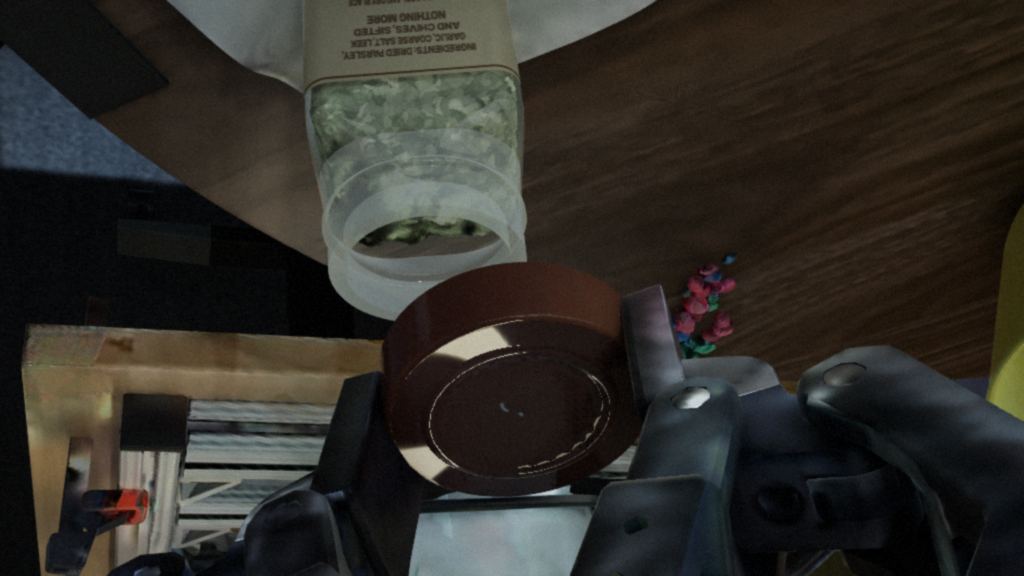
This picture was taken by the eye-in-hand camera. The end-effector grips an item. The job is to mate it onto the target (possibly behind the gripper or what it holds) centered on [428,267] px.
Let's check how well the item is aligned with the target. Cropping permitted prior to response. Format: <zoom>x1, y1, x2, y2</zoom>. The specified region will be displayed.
<zoom>160, 10, 700, 550</zoom>
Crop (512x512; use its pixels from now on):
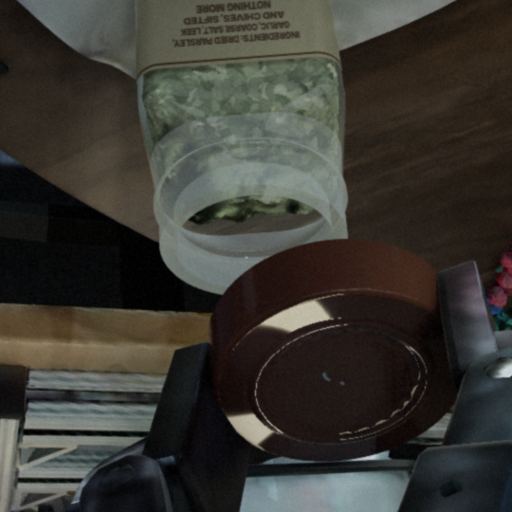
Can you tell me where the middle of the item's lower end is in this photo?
(333, 331)
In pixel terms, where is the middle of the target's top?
(254, 244)
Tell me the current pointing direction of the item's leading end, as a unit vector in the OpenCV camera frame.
[-0.13, -0.68, 0.73]
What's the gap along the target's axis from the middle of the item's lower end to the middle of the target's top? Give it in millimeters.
28 mm
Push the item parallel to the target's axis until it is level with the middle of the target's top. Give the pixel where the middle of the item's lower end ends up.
(317, 207)
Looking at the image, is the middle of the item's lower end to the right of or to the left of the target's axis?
Right
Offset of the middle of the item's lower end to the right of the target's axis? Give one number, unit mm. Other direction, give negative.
13
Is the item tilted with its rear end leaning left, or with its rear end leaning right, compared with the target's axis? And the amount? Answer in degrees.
Right, 1 deg
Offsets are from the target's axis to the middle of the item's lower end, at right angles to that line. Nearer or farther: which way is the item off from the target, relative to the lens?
Nearer
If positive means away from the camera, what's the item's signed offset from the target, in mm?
-10 mm
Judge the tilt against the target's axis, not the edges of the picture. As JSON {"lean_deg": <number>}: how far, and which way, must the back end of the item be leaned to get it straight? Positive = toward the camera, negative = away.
{"lean_deg": -12}
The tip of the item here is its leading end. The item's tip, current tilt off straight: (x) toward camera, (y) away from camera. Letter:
y
